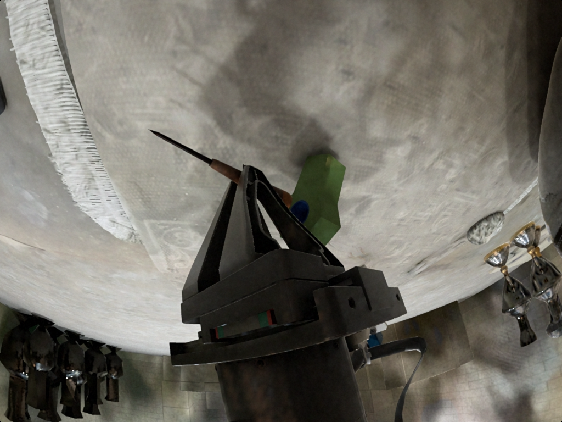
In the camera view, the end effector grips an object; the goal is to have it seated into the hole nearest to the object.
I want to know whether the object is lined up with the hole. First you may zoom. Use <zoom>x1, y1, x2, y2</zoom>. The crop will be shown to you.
<zoom>240, 140, 340, 240</zoom>
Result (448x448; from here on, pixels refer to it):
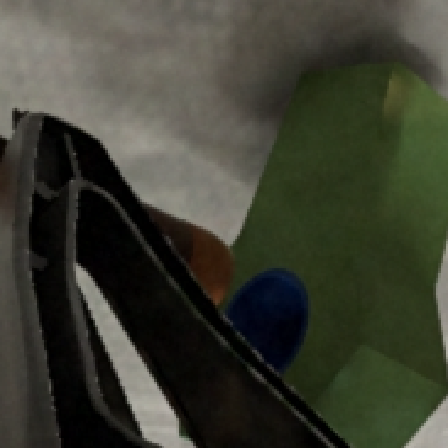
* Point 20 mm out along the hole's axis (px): (166, 283)
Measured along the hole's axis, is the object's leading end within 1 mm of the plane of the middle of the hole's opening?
No
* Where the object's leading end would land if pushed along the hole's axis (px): (255, 305)
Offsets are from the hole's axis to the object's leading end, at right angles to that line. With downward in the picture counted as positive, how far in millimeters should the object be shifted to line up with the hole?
+3 mm
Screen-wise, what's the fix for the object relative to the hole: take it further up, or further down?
Take it further down on the screen.
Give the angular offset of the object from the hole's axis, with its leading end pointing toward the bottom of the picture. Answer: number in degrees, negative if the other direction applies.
1
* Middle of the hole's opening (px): (260, 330)
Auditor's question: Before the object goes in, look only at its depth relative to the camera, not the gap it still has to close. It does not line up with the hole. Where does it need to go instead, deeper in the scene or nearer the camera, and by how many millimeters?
Nearer the camera, 4 mm
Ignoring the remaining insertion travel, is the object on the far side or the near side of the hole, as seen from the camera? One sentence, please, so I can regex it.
It is on the far side.
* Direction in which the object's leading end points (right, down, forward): [0.69, 0.35, 0.63]
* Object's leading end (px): (211, 282)
